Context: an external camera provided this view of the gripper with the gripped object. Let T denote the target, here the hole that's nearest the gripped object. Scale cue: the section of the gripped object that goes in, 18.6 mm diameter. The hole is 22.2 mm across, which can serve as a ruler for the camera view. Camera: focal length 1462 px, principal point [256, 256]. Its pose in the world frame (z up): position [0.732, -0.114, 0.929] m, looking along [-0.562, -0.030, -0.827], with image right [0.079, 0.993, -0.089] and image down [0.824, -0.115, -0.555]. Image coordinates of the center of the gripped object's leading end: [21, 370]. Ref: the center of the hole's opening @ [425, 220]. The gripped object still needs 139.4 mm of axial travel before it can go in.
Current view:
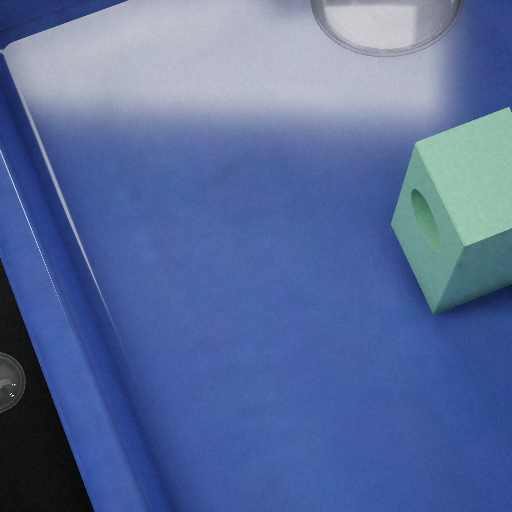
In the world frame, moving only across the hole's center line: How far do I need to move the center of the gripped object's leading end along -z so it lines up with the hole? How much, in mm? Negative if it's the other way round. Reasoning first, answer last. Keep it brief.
Move toward the bottom of the picture ≈ 1.9 mm, along [0.81, 0.25, -0.54]
Move to the far side ≈ 12.2 mm, along [-0.51, -0.16, -0.84]
z: 1.9 × -0.54 + 12.2 × -0.84 = -11.3 mm
Answer: 11.3
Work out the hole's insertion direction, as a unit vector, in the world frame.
[-0.30, 0.95, 0.00]
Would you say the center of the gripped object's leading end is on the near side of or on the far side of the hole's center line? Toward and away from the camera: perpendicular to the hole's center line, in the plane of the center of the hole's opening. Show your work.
Leading end at [21, 370], hole at [425, 220]
Gap along the axis ≈ 139.4 mm
Pushed straight in, it lands at [432, 211]
Its miss has a component of 9.7 px to the near side
Scale that way ≈ 0.79 px/mm
Offset = 9.7 / 0.79 = 12.3 mm
Answer: Near side
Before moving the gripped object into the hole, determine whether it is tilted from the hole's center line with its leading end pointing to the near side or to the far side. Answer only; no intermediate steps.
Near side
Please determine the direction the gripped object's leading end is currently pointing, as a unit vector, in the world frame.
[-0.18, 0.95, 0.27]
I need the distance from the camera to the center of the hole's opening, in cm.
48.5 cm
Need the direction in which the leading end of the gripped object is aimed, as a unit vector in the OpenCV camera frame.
[0.90, -0.41, -0.15]
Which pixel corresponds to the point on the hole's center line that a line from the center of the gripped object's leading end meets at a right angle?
[25, 375]
